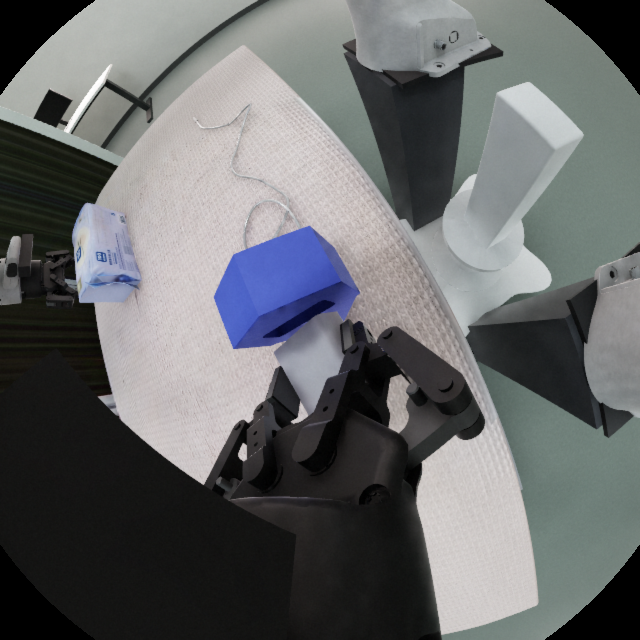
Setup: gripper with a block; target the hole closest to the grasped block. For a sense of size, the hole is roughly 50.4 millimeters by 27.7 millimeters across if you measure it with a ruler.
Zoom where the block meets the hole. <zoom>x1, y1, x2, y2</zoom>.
<zoom>230, 300, 360, 430</zoom>
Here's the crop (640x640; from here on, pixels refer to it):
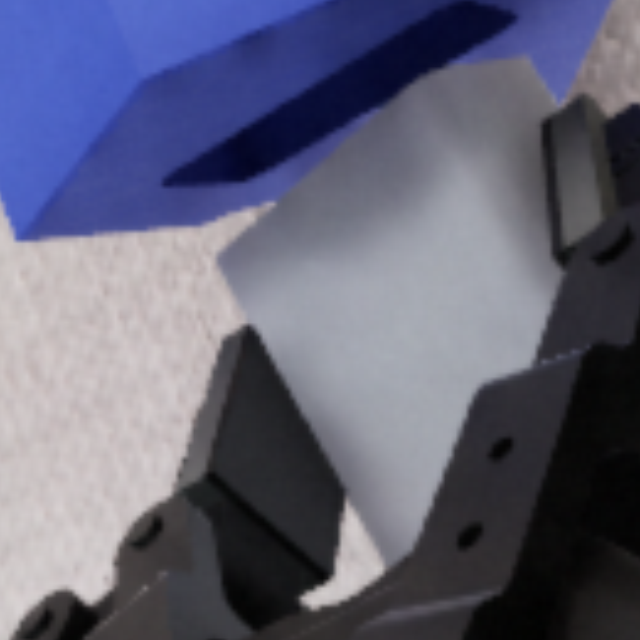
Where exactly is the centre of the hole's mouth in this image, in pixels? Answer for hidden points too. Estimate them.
(341, 100)
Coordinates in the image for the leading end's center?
(367, 162)
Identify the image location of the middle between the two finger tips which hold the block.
(442, 282)
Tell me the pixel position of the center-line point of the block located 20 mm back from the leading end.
(440, 287)
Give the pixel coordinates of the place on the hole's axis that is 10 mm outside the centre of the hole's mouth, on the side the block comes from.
(372, 165)
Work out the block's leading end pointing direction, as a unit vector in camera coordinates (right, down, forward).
[-0.50, -0.83, 0.25]
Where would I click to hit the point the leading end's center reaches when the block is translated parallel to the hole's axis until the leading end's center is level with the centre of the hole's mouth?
(340, 107)
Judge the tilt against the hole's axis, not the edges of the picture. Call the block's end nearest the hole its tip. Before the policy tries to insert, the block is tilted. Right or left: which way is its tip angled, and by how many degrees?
Left, 4 degrees
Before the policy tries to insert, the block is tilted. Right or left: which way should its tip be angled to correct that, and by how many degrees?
Right, 4 degrees
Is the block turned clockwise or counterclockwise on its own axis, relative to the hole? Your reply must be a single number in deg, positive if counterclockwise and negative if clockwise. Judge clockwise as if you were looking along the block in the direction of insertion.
16
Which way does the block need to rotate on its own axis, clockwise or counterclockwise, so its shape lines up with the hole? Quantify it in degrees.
16 degrees clockwise
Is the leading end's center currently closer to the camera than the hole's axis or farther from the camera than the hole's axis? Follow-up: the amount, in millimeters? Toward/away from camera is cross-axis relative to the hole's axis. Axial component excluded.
Unclear from this view: somewhere between 7.0 mm closer and 6.0 mm farther. I'd look again from closer, or from another side.
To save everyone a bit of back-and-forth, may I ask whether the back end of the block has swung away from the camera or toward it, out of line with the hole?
Toward
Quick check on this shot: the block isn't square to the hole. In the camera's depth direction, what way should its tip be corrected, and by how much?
Toward the camera, 3°
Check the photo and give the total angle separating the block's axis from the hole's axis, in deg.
5
